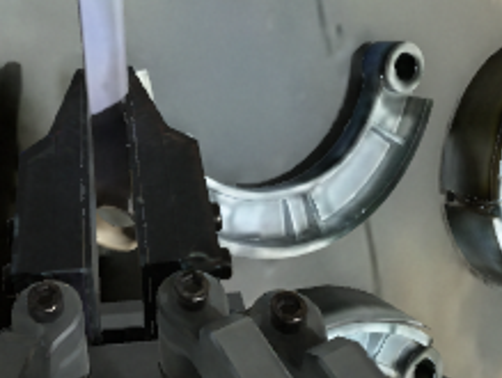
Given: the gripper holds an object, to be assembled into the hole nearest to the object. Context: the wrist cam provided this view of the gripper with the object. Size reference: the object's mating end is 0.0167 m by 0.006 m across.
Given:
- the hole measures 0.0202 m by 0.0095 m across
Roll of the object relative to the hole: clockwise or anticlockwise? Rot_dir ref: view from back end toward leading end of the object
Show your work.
Across its leading end, its midline runs from (96, 238) to (136, 245)
Matched to the hole, that would run from (95, 243) to (137, 240)
So it's rolled about 18° clockwise
So: Clockwise
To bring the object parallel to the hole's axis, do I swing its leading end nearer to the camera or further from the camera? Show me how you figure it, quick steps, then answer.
If it were straight, the object would be seen about 50° from end-on
It's seen about 41° from end-on
Its back end leans 50 - 41 = 9° nearer to the camera, so its leading end points further from the camera
So: Nearer
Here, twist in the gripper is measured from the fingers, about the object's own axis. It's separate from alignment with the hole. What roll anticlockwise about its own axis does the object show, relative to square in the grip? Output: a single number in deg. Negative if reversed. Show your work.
Across its leading end, its midline runs from (96, 238) to (136, 245)
Square in the fingers, that would run from (95, 243) to (137, 240)
So it's rolled about 17° clockwise
So: -17
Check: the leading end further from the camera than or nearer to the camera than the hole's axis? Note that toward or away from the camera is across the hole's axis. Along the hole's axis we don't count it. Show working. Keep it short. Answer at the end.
Leading end at (116, 241), hole at (123, 328)
Gap along the axis ≈ 26.2 mm
Pushed straight in, it lands at (123, 323)
Its miss has a component of 4.9 px further from the camera
Scale that way ≈ 3.02 px/mm
Offset = 4.9 / 3.02 = 1.6 mm
So: Further
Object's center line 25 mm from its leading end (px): (111, 164)
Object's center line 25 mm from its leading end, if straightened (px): (109, 153)
